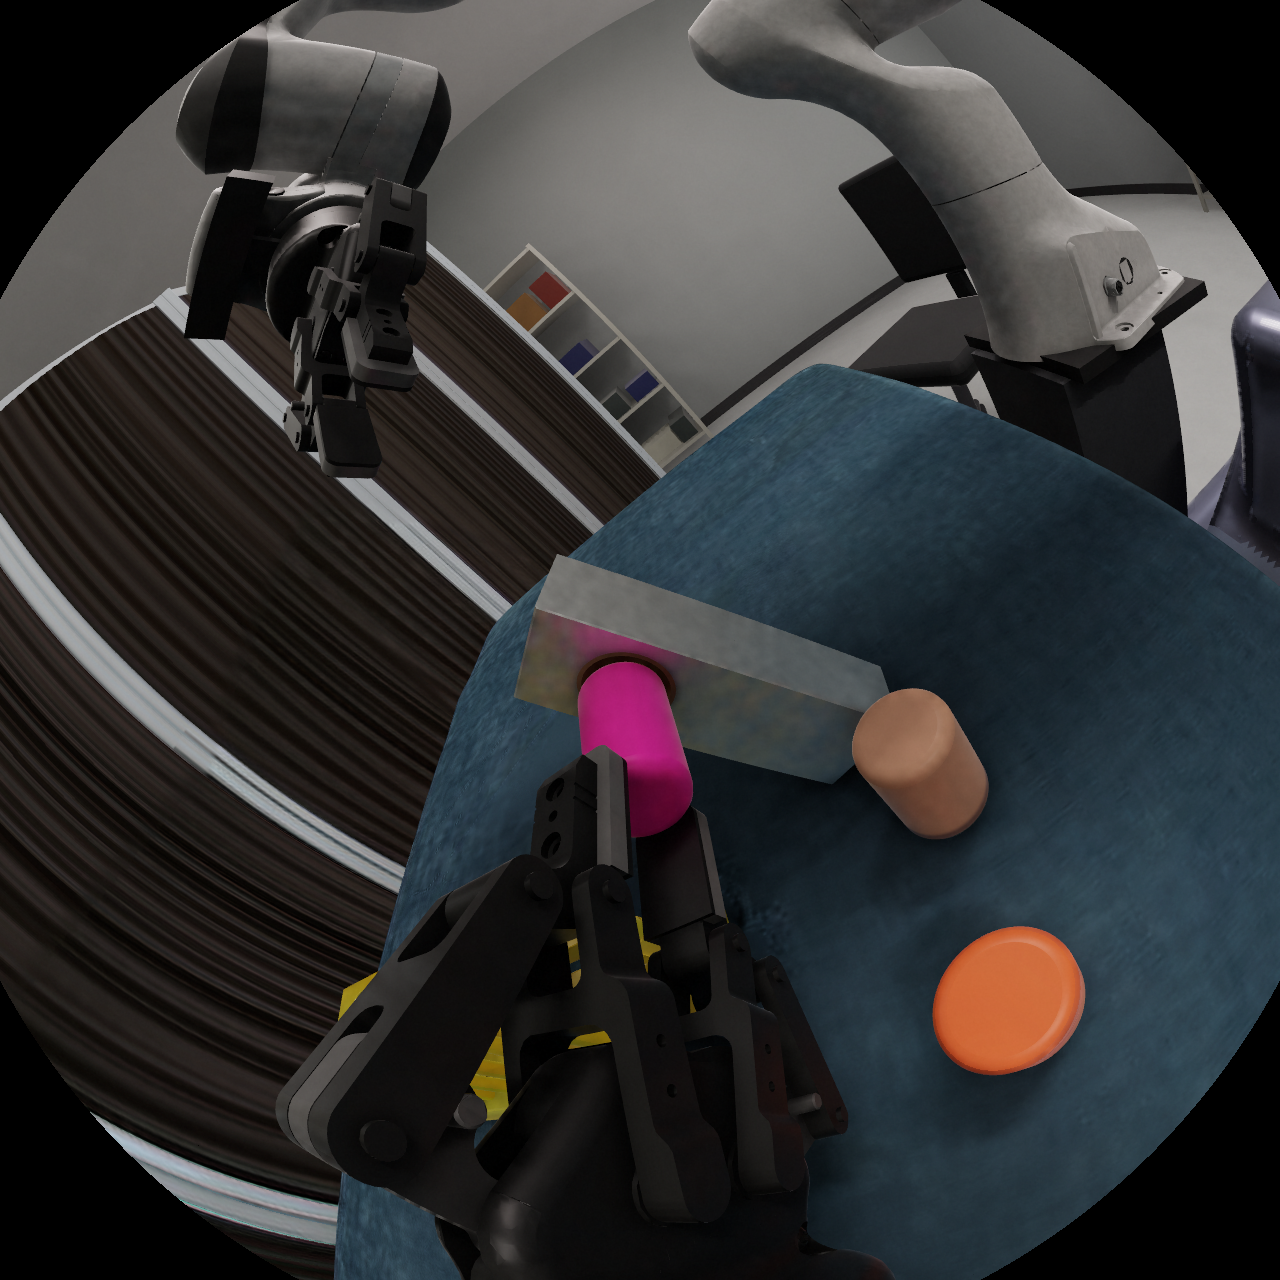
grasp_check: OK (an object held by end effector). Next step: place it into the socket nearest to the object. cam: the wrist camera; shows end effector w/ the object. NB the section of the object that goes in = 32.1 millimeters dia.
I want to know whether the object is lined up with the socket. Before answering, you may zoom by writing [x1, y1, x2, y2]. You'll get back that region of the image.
[460, 650, 740, 930]
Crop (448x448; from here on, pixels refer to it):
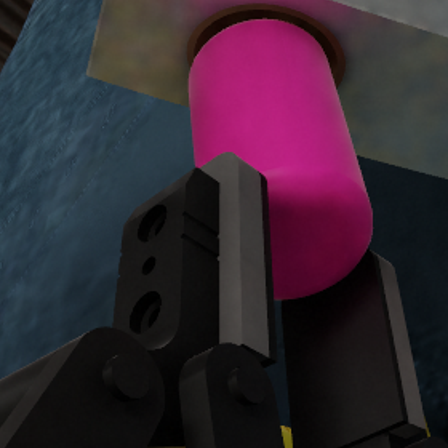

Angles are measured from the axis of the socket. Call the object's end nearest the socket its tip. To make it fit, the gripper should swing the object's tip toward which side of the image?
Right

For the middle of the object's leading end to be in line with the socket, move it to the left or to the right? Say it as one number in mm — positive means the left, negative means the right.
-1

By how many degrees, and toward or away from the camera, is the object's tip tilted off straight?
18 degrees, away from the camera.
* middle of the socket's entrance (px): (265, 62)
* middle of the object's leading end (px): (259, 81)
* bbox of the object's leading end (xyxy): [187, 18, 328, 139]
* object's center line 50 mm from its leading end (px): (299, 233)
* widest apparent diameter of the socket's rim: 144 px
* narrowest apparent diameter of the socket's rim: 96 px
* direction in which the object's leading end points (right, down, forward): [-0.17, -0.42, 0.89]
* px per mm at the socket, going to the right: 4.3
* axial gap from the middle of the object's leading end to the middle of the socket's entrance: 8 mm
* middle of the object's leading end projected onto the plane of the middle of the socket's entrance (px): (263, 56)
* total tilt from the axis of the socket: 22 degrees
